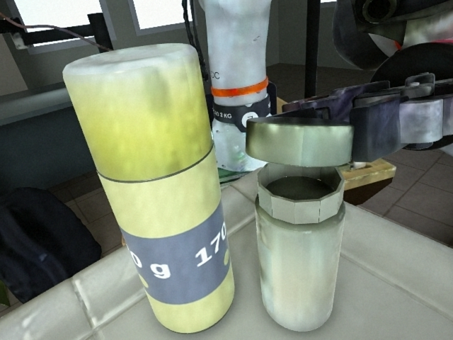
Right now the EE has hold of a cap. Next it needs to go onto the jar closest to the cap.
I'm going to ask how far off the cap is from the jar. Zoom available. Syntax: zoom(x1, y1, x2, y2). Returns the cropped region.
zoom(200, 100, 380, 280)
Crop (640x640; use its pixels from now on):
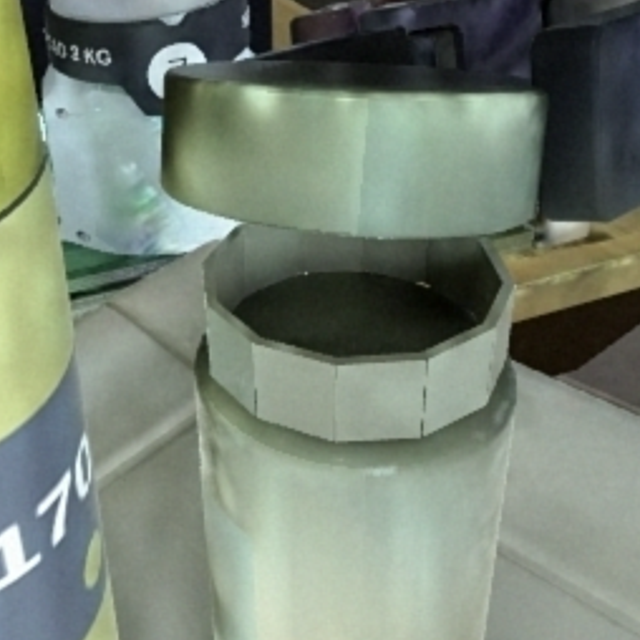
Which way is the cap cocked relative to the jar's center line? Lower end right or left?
left
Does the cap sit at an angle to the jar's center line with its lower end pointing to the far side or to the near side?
near side
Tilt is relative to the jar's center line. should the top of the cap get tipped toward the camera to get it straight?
yes
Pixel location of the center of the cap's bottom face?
(339, 195)
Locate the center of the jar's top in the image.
(350, 271)
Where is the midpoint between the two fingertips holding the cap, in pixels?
(373, 141)
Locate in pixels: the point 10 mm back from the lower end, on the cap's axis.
(347, 111)
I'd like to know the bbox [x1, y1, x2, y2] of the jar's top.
[202, 200, 511, 364]
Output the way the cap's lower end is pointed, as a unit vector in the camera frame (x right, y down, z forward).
[-0.02, 0.97, 0.26]
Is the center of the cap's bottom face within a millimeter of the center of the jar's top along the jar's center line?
no
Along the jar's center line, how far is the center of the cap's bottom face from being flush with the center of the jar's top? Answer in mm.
12.1 mm
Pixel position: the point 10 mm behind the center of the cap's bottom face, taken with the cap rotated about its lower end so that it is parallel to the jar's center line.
(341, 118)
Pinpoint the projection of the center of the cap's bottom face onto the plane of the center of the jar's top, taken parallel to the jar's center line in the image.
(338, 278)
